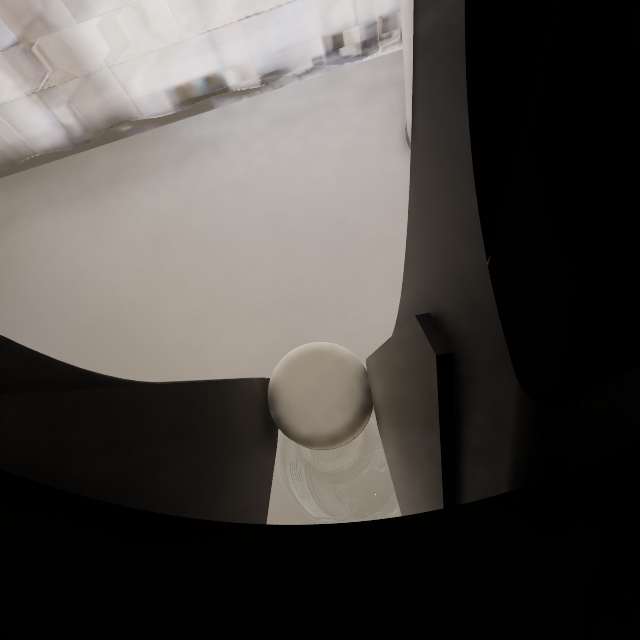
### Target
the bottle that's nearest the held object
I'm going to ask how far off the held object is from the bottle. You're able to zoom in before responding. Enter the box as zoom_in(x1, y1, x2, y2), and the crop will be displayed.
zoom_in(210, 300, 420, 510)
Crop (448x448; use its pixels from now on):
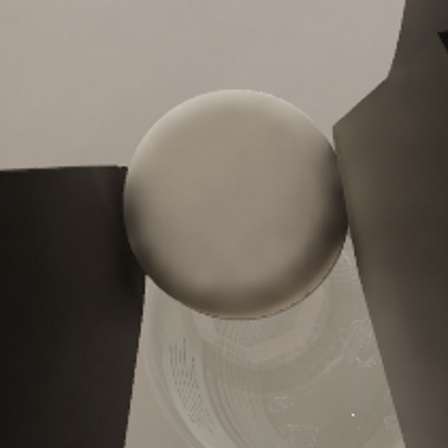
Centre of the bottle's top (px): x=250, y=285
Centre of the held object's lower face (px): x=242, y=209
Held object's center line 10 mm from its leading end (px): x=231, y=197
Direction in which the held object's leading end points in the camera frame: [0.13, 0.32, 0.94]
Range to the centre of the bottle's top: 15.5 cm

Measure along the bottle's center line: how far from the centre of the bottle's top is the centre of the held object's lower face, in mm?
Hard to tell when looking along the axis: roughly 28 to 45 mm. A side view would help.
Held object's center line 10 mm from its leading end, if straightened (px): x=226, y=189
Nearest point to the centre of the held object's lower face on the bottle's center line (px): x=202, y=241
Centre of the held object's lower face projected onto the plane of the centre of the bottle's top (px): x=281, y=259

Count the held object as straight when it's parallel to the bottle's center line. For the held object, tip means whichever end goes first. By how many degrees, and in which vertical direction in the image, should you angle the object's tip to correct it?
6° down

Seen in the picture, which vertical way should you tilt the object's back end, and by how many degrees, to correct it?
Up, 6°

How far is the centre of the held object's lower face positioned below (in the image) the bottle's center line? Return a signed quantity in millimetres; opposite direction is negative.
-4

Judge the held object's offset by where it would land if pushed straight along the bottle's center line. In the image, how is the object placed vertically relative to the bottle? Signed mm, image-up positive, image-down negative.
+4 mm
